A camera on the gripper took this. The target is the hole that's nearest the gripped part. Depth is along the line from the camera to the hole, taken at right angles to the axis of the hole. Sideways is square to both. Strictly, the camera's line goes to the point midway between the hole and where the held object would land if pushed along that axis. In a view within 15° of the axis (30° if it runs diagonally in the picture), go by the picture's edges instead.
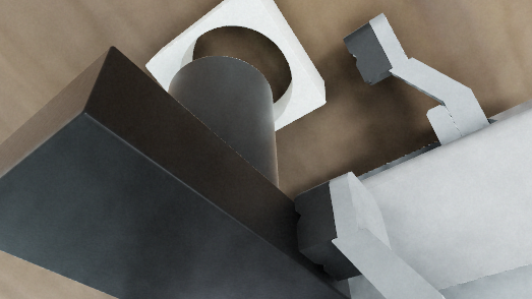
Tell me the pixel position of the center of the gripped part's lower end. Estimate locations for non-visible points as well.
[220, 100]
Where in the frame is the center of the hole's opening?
[234, 84]
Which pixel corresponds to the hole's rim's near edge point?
[258, 31]
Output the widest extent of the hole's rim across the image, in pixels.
115 px
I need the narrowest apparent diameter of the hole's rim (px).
106 px
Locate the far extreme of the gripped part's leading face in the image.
[203, 135]
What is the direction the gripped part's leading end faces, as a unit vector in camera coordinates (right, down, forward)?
[0.01, -0.75, 0.66]
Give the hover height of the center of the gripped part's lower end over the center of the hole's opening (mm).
9 mm
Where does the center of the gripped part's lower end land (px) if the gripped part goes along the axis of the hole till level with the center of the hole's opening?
[225, 90]
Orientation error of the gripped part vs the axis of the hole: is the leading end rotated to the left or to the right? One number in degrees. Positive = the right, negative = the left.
-12
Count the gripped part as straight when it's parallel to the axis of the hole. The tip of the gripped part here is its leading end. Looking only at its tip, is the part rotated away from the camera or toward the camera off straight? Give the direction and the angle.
Toward the camera, 10°
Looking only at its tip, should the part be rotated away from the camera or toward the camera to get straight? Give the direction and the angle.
Away from the camera, 10°
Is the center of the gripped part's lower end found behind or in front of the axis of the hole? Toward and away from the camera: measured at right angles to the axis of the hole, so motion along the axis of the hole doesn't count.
Behind
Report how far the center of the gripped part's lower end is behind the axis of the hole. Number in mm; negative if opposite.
4
